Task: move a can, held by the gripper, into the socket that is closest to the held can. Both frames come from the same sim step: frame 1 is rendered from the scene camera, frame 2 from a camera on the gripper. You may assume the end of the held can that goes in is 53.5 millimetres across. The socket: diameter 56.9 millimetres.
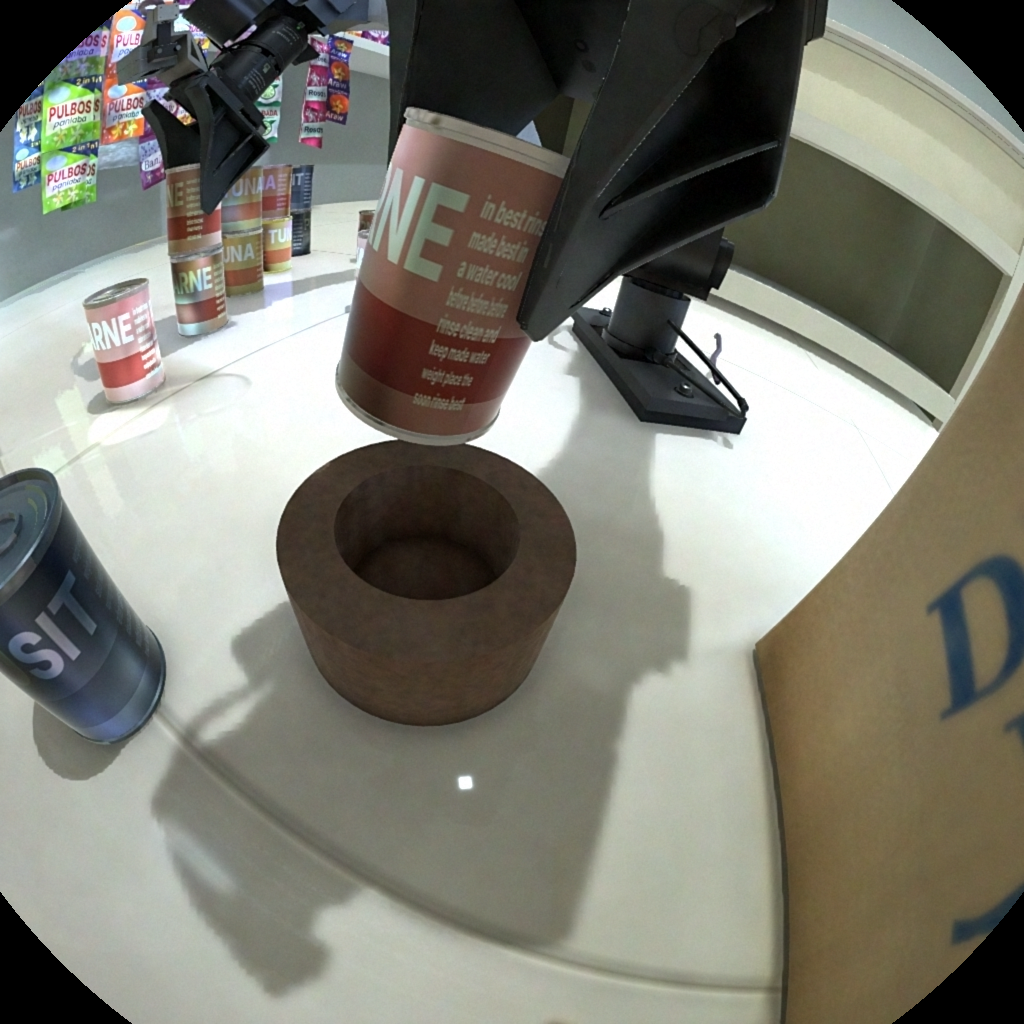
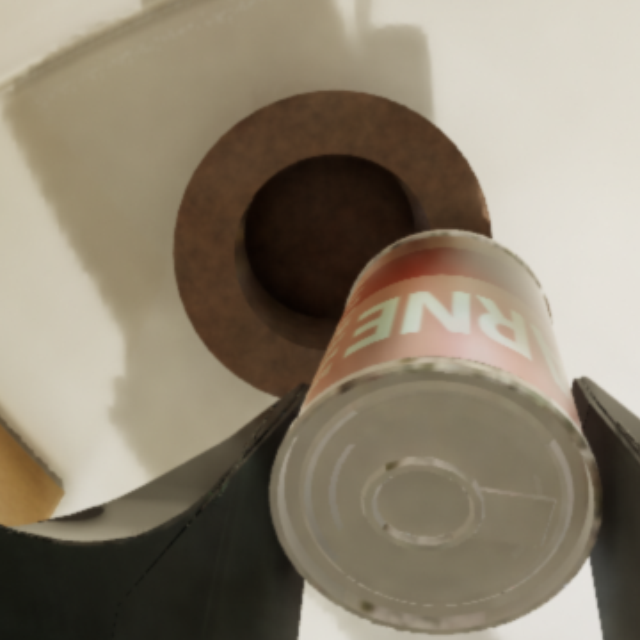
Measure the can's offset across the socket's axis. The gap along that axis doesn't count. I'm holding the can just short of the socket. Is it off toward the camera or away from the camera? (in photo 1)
It's off away from the camera.

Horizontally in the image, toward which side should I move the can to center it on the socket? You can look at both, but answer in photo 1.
The right.

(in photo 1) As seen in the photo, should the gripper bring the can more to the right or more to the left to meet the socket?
It should bring it more to the right.

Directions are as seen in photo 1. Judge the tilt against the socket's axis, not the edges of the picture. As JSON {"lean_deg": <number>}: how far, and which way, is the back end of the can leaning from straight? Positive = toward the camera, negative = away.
{"lean_deg": 7}

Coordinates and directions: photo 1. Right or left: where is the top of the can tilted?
right

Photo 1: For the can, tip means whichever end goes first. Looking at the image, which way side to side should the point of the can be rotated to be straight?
Right
